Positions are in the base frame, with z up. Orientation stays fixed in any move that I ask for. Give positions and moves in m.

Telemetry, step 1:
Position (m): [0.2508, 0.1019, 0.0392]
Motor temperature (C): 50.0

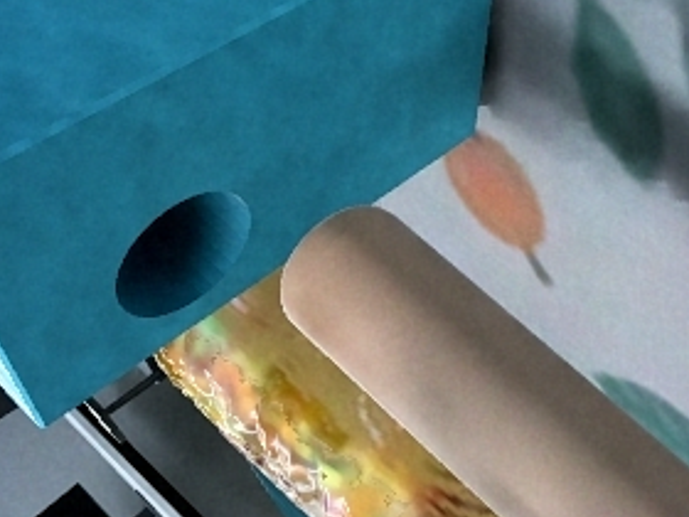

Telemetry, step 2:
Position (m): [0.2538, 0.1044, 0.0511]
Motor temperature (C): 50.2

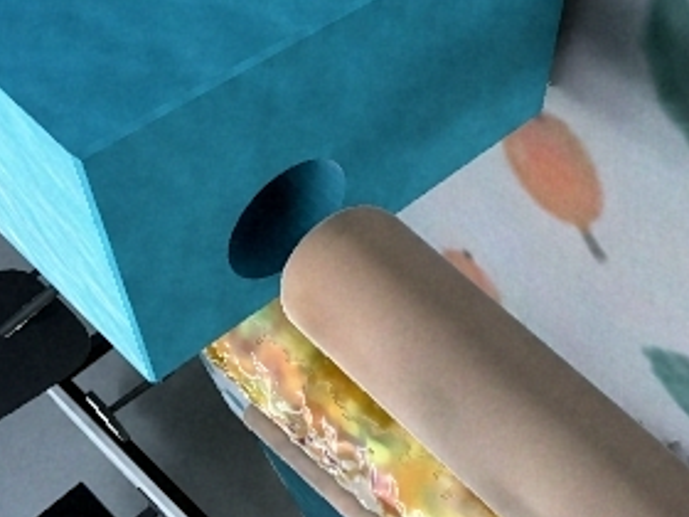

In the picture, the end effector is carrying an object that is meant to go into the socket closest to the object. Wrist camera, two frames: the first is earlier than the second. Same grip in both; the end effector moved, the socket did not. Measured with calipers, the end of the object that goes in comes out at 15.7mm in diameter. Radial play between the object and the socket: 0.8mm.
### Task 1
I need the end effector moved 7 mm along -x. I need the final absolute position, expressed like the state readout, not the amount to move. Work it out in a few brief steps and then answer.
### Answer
Now at [0.2538, 0.1044, 0.0511]
Move by [-0.0070, 0.0000, 0.0000]
x: 0.2538 - 0.0070 = 0.2468
y: 0.1044 + 0.0000 = 0.1044
z: 0.0511 + 0.0000 = 0.0511
Answer: [0.2468, 0.1044, 0.0511]

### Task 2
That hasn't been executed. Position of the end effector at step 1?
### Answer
[0.2508, 0.1019, 0.0392]
